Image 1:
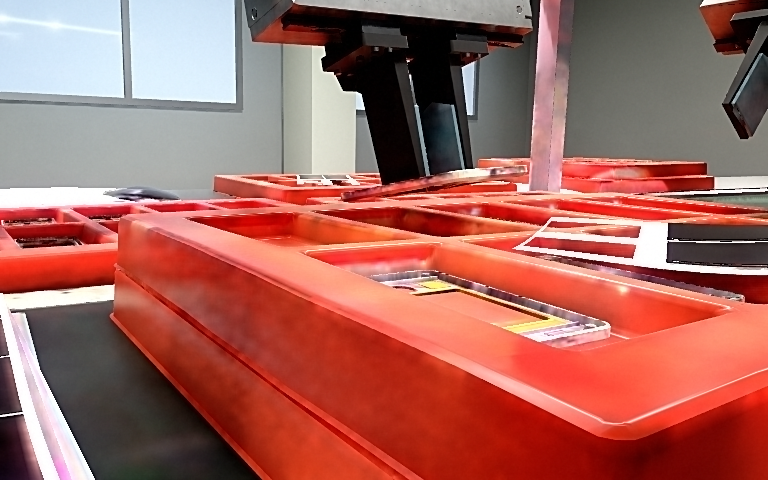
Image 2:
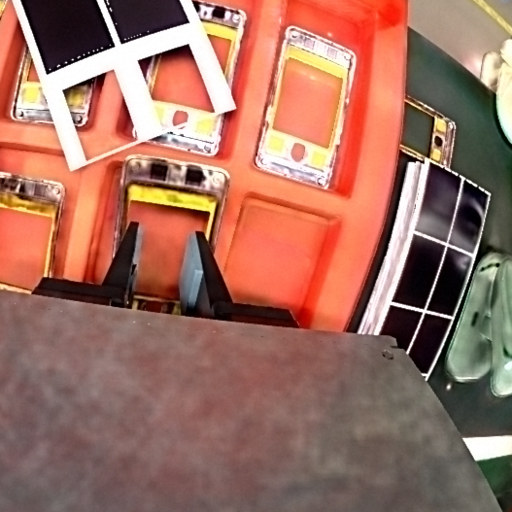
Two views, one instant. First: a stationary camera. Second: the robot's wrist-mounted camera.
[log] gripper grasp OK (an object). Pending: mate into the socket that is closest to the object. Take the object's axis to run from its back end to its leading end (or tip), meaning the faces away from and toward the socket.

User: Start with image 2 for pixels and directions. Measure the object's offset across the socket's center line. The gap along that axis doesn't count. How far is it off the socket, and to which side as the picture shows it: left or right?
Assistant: 12.5 mm to the right
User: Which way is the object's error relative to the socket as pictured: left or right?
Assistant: Right
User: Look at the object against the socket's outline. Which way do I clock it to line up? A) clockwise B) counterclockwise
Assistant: A
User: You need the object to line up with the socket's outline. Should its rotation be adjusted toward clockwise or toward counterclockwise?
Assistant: It should be adjusted toward clockwise.
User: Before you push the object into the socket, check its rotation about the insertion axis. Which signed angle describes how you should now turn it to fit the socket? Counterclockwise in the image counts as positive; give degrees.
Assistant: -3°
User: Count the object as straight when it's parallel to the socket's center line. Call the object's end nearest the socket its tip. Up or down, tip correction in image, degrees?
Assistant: Down 11°
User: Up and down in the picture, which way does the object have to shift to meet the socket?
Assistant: Down
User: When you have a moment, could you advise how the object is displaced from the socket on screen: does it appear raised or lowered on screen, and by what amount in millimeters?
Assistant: Raised, 19.4 mm
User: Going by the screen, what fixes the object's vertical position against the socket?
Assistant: Bring it lower
